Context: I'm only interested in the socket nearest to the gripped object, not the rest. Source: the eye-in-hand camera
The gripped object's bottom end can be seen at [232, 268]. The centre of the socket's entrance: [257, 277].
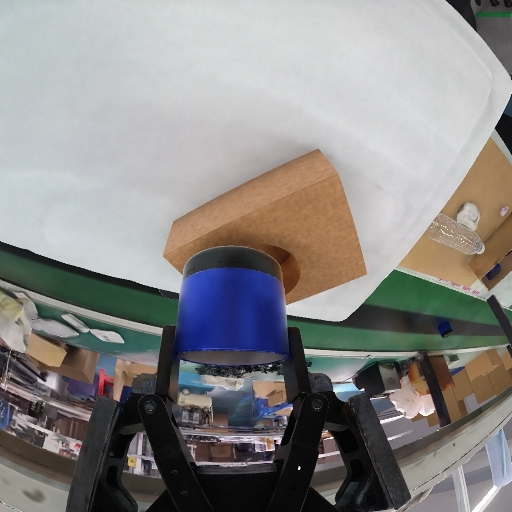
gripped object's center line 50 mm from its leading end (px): [231, 352]
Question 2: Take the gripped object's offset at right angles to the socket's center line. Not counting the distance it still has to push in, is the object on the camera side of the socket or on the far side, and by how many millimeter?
On the camera side, 24.2 mm.
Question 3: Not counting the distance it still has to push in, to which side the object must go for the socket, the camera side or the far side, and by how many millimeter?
To the far side, 24.2 mm.
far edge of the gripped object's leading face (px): [235, 287]
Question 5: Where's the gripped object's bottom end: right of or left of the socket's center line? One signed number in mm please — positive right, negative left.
-15.7
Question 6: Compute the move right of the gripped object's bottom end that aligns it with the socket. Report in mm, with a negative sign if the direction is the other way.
15.7
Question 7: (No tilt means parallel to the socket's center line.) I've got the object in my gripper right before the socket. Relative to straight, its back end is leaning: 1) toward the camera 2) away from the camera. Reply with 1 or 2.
2
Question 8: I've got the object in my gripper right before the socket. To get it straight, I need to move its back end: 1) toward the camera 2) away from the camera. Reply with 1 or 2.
1
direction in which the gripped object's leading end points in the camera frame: [-0.03, -0.85, 0.53]
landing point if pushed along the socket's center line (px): [232, 253]
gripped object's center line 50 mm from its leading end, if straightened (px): [232, 344]
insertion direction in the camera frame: [-0.06, -0.68, 0.73]
